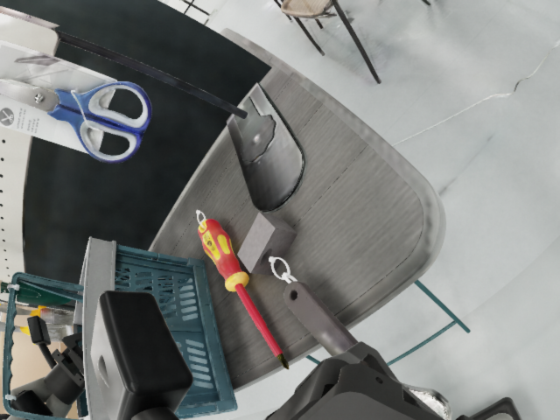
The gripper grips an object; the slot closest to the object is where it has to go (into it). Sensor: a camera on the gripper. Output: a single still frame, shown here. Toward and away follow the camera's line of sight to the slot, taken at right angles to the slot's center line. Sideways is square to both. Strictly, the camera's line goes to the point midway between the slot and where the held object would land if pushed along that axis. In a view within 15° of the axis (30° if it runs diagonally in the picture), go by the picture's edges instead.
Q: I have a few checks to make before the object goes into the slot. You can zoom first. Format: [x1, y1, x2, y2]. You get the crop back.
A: [240, 210, 340, 310]
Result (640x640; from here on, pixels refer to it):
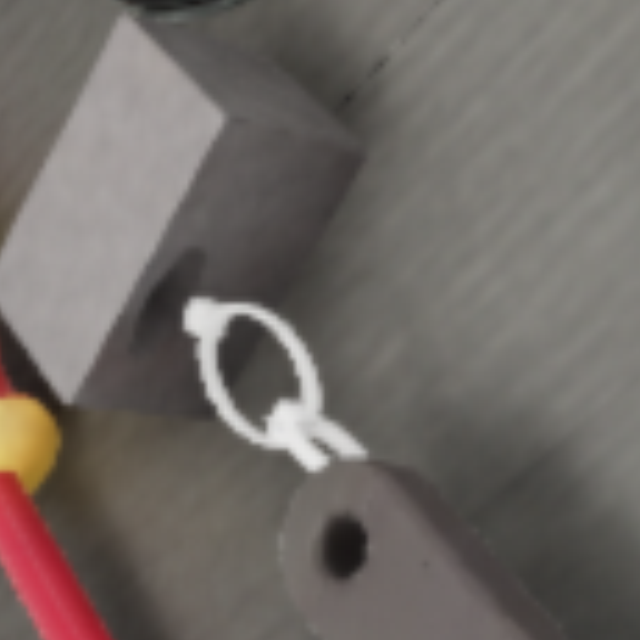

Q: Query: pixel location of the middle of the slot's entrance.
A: (168, 303)

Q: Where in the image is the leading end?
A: (194, 302)

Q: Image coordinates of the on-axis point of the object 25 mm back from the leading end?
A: (291, 414)

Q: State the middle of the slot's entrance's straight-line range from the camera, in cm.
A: 23.8 cm

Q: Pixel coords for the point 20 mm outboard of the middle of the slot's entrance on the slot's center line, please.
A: (242, 394)

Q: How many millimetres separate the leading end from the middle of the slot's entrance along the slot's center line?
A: 1.3 mm

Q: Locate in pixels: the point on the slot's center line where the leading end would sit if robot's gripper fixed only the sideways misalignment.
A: (172, 309)

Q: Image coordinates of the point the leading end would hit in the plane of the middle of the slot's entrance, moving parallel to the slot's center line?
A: (189, 297)

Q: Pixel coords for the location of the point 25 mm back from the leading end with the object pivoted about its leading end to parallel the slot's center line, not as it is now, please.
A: (290, 417)

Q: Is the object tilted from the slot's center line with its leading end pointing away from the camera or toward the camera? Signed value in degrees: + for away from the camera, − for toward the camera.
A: 0.7

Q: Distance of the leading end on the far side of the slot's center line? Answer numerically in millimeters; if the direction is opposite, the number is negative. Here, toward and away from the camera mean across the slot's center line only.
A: 1.8
